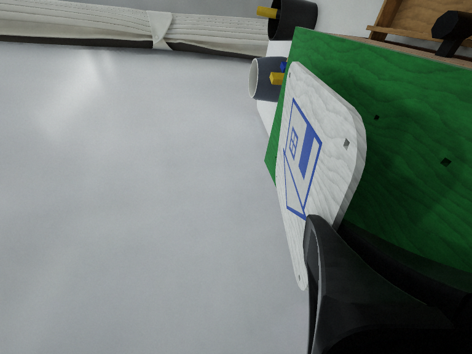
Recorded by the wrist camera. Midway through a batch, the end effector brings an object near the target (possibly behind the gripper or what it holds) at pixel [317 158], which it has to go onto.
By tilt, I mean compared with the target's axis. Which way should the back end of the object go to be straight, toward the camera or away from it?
Toward the camera, by 12°.
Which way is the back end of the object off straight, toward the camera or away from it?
Away from the camera, by 12°.
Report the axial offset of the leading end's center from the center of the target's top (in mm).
27.3 mm
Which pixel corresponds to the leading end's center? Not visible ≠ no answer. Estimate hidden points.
(298, 168)
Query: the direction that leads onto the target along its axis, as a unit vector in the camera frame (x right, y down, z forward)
[0.98, -0.02, 0.19]
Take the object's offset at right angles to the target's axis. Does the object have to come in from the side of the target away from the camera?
No
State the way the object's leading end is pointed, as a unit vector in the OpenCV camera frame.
[1.00, -0.01, -0.02]
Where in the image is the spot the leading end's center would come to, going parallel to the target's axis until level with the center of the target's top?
(331, 168)
